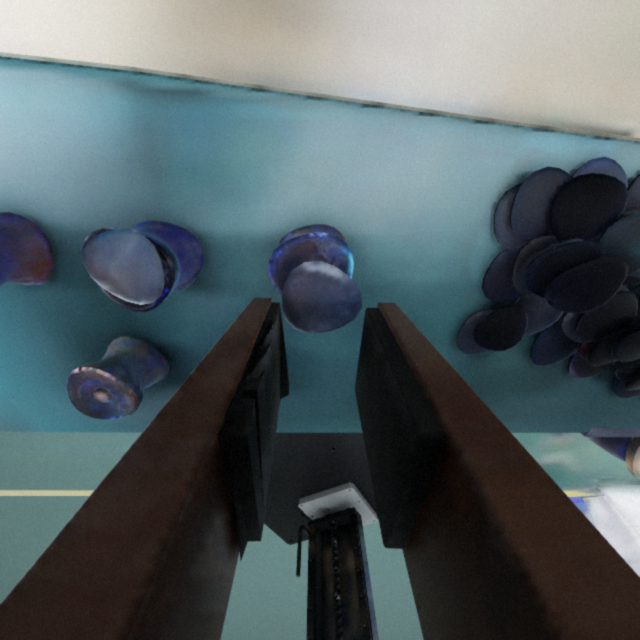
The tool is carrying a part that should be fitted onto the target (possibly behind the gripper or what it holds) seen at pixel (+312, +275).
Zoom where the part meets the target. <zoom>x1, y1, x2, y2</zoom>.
<zoom>230, 220, 390, 380</zoom>
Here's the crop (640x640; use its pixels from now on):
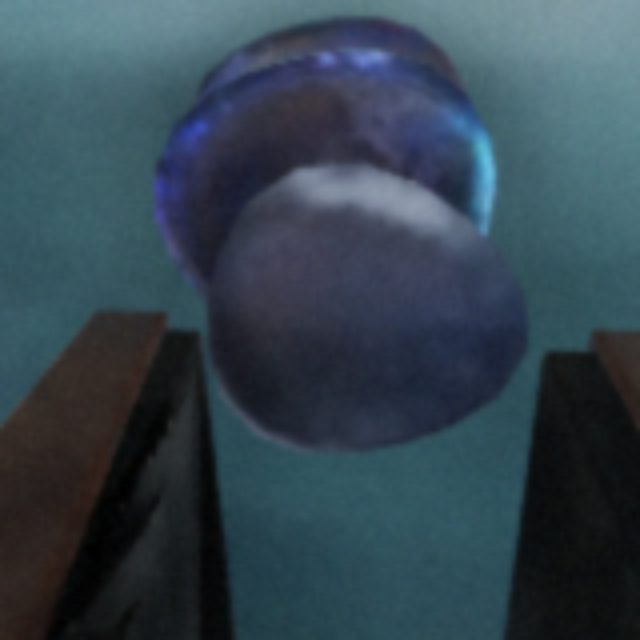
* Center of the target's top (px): (329, 222)

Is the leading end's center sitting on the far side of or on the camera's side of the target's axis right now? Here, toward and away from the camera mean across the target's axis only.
Far side

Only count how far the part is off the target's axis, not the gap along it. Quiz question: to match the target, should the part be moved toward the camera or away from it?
Toward it
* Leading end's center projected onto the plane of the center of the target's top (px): (358, 274)
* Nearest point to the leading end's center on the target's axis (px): (328, 260)

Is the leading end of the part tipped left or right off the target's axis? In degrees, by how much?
0 degrees
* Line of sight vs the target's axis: 16 degrees
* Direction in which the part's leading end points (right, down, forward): [-0.01, -0.54, 0.84]
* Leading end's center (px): (360, 317)
